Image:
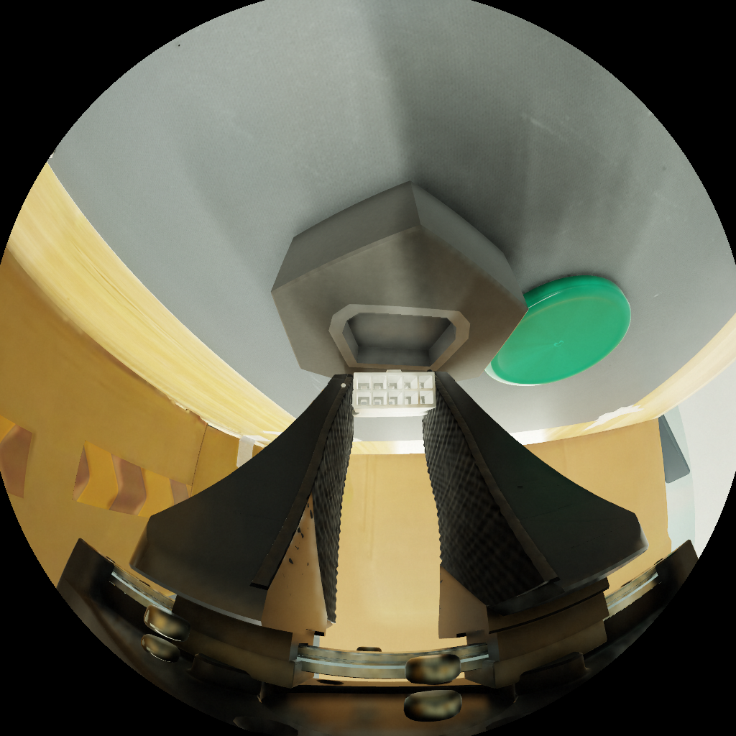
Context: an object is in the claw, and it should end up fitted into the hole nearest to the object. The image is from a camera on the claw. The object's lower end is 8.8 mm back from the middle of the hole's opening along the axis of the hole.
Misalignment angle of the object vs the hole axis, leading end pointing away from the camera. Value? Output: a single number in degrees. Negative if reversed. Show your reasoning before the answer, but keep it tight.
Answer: If it were straight, the object would be seen about 63° from end-on
It's seen about 78° from end-on
Its tail end leans 78 - 63 = 15° away from the camera, so its leading end points towards the camera
So: -15
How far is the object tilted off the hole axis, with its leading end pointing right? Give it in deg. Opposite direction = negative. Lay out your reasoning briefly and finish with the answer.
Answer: Leading end at (390, 377)
10 mm back along its center line: (391, 408)
If it were straight, that would be at (390, 407)
The difference has a component of 0.7 px right
At about 3.31 px/mm, that's 0.7 / 3.31 = 0.2 mm
Its tail end leans asin(0.2 / 10) = 1° that way, so its leading end points left
So: -1
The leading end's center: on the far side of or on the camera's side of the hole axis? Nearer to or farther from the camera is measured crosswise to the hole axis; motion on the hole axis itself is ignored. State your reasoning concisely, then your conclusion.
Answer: Leading end at (390, 377), hole at (398, 343)
Gap along the axis ≈ 8.8 mm
Pushed straight in, it lands at (390, 353)
Its miss has a component of 10.1 px away from the camera
Scale that way ≈ 1.72 px/mm
Offset = 10.1 / 1.72 = 5.9 mm
So: far side
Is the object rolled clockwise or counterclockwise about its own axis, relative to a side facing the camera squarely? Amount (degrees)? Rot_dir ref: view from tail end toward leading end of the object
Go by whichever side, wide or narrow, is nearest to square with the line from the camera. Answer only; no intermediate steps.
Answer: clockwise, 6 degrees
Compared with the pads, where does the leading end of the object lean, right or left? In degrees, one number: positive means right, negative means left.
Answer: -1
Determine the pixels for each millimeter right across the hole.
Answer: 3.2
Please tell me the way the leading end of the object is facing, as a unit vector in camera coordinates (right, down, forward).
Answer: [-0.01, -0.97, 0.24]
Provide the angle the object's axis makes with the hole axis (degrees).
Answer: 16 degrees
